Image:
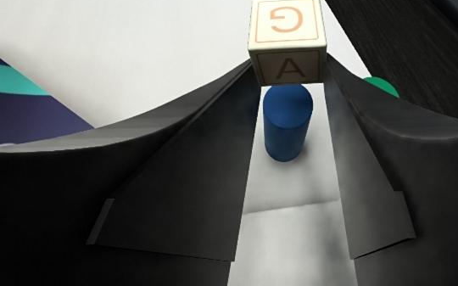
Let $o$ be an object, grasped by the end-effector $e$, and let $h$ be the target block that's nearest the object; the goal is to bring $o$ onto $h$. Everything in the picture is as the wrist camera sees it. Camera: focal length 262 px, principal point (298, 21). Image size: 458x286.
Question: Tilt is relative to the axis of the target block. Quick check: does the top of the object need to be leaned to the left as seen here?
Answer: No.
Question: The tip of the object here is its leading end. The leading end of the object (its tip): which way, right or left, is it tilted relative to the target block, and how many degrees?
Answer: Right, 6°
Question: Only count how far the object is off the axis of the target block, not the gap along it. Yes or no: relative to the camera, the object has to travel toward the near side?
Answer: Yes
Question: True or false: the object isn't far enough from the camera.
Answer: False
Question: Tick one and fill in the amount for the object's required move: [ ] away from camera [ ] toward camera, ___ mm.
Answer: Toward camera, 6.0 mm
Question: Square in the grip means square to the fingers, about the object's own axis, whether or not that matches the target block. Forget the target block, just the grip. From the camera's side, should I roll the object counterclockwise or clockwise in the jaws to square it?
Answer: clockwise
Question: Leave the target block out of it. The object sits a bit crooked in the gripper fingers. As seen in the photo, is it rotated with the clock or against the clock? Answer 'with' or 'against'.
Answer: against
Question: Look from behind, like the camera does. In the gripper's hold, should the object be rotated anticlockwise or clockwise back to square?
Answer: It should be rotated clockwise by 2 degrees.
